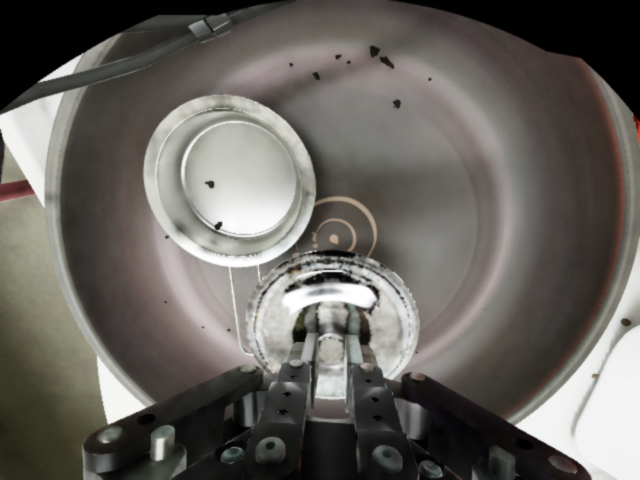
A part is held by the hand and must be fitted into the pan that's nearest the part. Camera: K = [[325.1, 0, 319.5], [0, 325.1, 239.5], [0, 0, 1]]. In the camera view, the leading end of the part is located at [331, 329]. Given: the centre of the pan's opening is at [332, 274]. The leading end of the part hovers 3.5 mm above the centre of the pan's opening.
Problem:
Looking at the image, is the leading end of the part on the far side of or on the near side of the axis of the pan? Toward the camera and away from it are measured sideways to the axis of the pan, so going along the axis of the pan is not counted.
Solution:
Far side

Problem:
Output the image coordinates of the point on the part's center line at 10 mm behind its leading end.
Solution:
[331, 340]

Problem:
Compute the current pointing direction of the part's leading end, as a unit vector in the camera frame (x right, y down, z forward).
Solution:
[0.04, -0.33, 0.94]

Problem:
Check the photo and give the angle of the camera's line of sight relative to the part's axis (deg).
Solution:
34

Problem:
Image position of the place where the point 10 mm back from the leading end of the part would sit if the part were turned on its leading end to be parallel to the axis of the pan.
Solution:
[331, 340]

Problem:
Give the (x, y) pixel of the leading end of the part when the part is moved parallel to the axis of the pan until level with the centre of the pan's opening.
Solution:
[331, 326]
